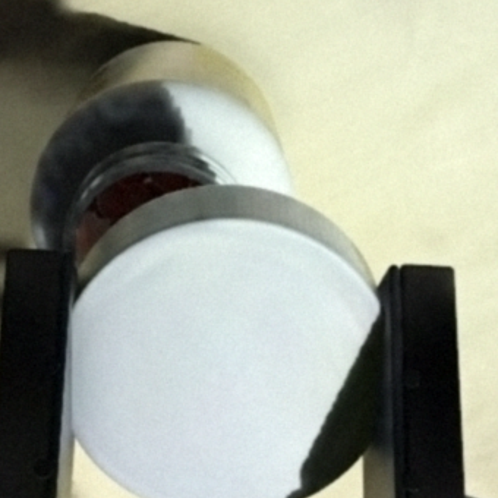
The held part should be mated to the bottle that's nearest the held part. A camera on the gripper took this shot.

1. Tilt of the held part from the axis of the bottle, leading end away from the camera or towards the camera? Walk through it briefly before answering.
If it were straight, the held part would be seen about 22° from end-on
It's seen about 27° from end-on
Its tail end leans 27 - 22 = 5° away from the camera, so its leading end points towards the camera
Final answer: towards
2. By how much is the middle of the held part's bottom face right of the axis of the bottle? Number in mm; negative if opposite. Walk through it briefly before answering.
Leading end at (224, 334), bottle at (157, 251)
Gap along the axis ≈ 68.2 mm
Pushed straight on, it lands at (218, 194)
Its miss has a component of 57.6 px right
Scale that way ≈ 5.37 px/mm
Offset = 57.6 / 5.37 = 10.7 mm
Final answer: +10.7
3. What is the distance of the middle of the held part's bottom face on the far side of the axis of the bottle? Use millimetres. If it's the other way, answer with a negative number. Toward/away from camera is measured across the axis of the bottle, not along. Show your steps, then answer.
Leading end at (224, 334), bottle at (157, 251)
Gap along the axis ≈ 68.2 mm
Pushed straight on, it lands at (218, 194)
Its miss has a component of 60.5 px towards the camera
Scale that way ≈ 5.16 px/mm
Offset = 60.5 / 5.16 = 11.7 mm
Final answer: -11.7
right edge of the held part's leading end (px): (381, 341)
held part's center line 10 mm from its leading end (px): (226, 372)
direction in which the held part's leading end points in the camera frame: [-0.02, -0.40, 0.92]
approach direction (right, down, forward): [-0.01, -0.32, 0.95]
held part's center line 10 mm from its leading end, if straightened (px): (225, 366)
